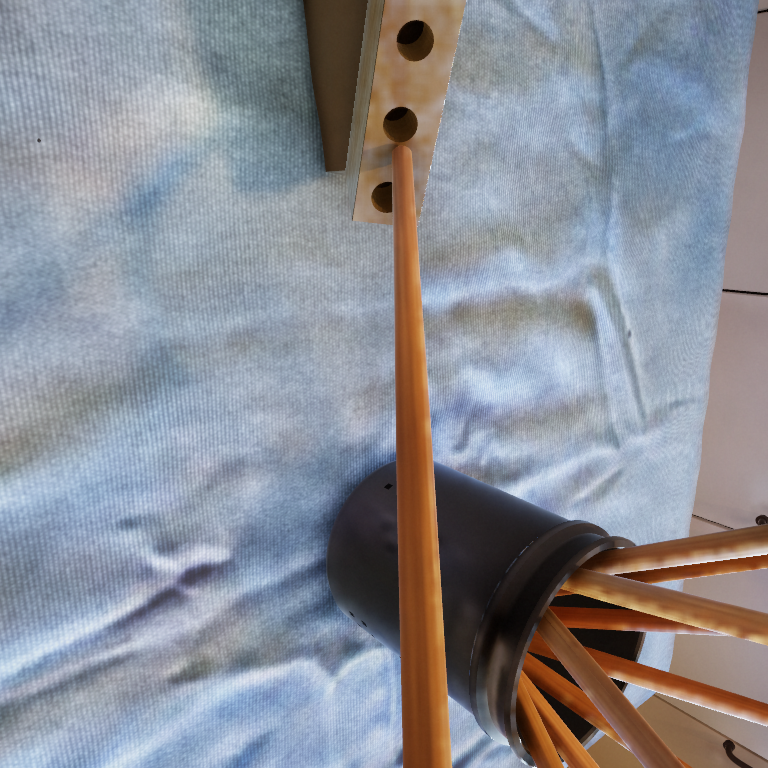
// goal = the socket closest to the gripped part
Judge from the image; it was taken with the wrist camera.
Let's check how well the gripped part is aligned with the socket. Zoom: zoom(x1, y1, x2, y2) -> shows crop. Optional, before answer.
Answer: zoom(330, 70, 470, 210)
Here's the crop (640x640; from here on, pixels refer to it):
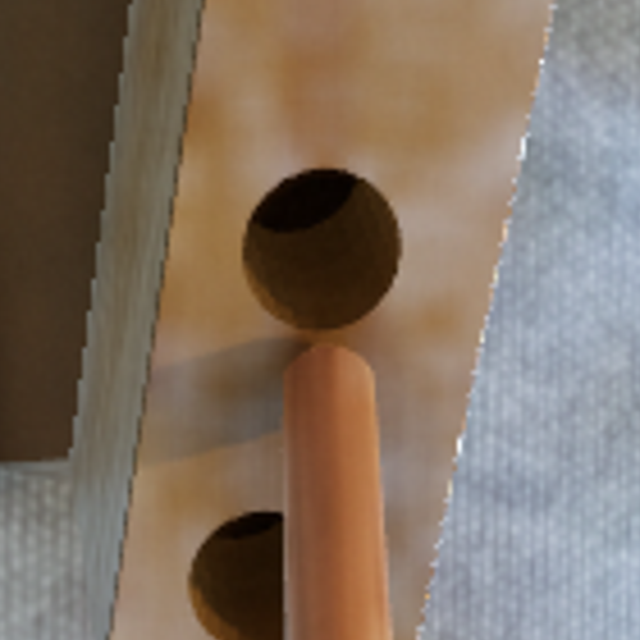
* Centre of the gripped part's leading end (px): (327, 373)
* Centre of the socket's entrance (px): (321, 251)
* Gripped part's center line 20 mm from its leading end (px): (336, 586)
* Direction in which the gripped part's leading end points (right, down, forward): [-0.01, -0.82, 0.58]

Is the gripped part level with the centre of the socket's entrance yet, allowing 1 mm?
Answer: Yes
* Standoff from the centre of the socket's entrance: 0.7 mm
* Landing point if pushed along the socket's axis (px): (326, 369)
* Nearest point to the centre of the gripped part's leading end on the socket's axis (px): (323, 255)

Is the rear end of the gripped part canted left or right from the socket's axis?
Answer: Left

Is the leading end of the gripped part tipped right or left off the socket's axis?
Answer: Right

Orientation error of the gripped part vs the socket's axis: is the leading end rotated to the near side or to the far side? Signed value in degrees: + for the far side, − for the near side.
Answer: -13

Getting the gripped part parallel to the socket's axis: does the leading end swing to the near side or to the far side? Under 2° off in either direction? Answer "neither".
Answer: Far side

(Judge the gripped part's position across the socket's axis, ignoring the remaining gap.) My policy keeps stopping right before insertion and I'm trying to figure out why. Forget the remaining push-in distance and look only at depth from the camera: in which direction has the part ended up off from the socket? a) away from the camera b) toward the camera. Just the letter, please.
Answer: a

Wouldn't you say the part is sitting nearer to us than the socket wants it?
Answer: No
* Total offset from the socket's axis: 7.2 mm
